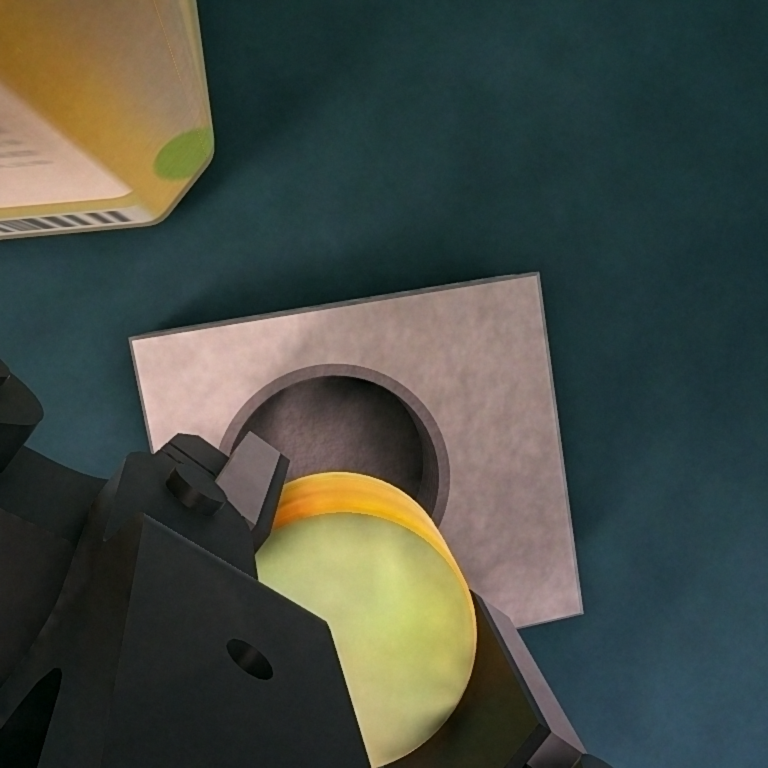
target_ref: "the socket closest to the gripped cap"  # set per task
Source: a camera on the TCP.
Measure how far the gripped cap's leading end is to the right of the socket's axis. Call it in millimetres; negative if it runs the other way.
-4.7

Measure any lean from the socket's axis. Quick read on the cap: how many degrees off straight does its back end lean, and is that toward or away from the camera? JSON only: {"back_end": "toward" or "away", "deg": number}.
{"back_end": "toward", "deg": 2}

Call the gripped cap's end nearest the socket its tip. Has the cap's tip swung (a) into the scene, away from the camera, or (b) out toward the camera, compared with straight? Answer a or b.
a

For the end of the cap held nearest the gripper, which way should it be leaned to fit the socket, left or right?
right

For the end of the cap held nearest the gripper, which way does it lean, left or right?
left

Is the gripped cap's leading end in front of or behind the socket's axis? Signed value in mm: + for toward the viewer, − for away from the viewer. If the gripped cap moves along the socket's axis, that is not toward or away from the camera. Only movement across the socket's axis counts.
-8.8

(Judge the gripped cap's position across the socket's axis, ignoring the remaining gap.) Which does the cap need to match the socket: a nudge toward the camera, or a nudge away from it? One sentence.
It needs a nudge toward the camera.

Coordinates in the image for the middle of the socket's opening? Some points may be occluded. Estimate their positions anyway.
(334, 482)

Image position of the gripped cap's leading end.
(336, 585)

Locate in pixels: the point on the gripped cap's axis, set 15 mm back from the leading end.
(339, 628)

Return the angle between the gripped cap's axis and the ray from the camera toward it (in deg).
19

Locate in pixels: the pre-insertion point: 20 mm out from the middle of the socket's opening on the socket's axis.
(348, 514)

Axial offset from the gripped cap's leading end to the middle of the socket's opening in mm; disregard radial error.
Unclear from nearly end-on: roughly 11 to 25 mm. A look from the side would help.

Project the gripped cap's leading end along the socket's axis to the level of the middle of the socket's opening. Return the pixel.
(324, 541)
